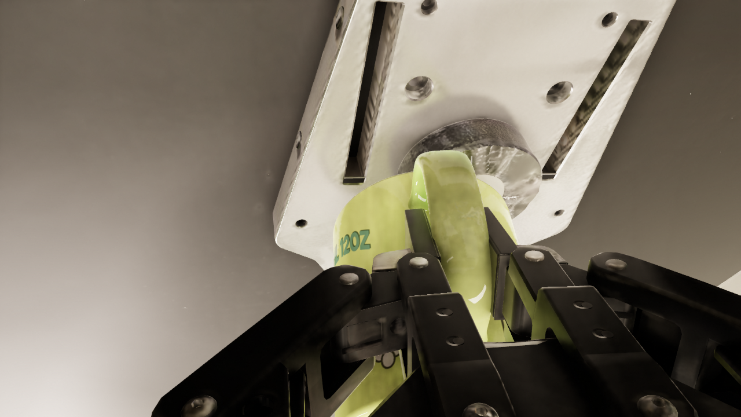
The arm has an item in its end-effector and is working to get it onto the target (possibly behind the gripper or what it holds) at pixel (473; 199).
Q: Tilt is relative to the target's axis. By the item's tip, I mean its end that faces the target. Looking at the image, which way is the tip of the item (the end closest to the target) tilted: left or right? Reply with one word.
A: right
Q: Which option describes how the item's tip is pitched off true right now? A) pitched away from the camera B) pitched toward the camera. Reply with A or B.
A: A
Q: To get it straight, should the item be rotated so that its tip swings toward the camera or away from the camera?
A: Toward the camera
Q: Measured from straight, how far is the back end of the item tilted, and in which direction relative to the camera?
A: 5°, toward the camera
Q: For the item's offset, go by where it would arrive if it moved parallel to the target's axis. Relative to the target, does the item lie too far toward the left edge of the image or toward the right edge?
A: It lies too far toward the left edge.
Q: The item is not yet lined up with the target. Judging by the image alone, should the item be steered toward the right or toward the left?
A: Toward the right
